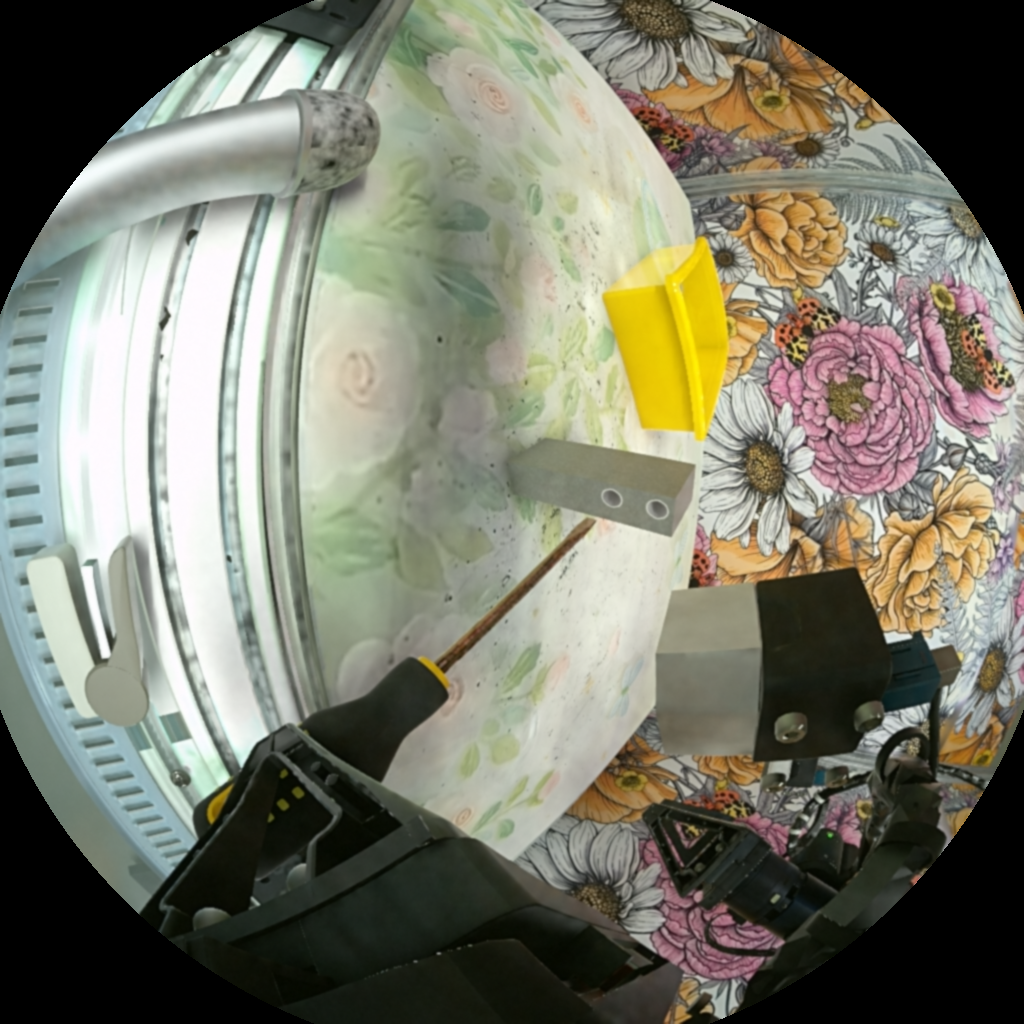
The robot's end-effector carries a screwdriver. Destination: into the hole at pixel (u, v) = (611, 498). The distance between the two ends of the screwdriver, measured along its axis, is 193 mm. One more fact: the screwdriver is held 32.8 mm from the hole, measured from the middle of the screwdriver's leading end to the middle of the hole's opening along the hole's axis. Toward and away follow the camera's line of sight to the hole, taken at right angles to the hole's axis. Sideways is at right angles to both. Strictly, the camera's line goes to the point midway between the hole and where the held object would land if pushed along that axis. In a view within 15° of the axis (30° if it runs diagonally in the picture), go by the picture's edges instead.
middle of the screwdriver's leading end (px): (591, 519)
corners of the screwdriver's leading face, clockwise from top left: (586, 516), (596, 519), (596, 521), (586, 518)
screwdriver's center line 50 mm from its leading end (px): (526, 585)
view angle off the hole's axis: 39 degrees
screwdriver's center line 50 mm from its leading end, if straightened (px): (527, 586)
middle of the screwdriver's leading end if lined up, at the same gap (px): (582, 530)
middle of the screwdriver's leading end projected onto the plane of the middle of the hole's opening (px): (620, 487)
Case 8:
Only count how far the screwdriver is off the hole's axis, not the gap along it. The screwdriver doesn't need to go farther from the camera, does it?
Yes, it does.
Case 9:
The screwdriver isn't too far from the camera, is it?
No, it isn't.
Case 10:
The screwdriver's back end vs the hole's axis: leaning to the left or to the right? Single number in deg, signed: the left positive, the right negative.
+1
